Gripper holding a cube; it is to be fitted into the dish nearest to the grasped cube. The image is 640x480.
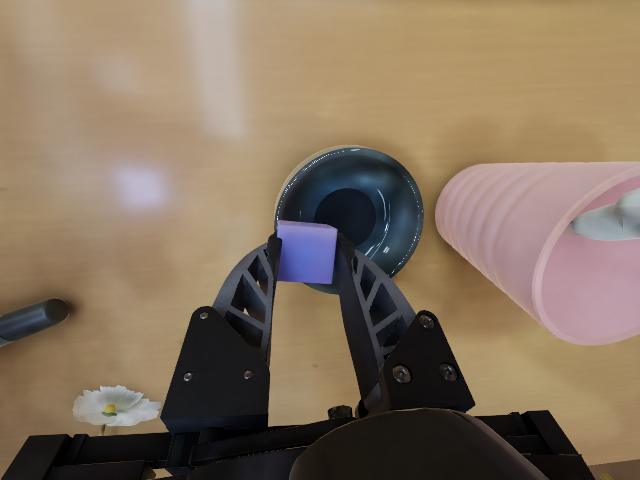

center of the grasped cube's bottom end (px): (301, 246)
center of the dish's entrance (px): (351, 228)
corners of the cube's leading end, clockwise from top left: (278, 219), (328, 224), (323, 271), (274, 268)
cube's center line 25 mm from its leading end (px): (305, 253)
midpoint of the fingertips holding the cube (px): (303, 243)
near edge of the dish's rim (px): (328, 160)
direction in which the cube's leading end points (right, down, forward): [-0.15, -0.13, 0.98]
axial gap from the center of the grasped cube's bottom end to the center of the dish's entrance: 6.9 mm
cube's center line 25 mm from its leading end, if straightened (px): (302, 263)
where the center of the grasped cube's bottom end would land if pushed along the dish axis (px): (300, 242)

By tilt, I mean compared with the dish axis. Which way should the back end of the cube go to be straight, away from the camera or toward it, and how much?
Away from the camera, 9 degrees.

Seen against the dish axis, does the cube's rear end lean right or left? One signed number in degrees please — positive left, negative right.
-7

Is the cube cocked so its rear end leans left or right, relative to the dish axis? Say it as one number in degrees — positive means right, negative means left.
+7
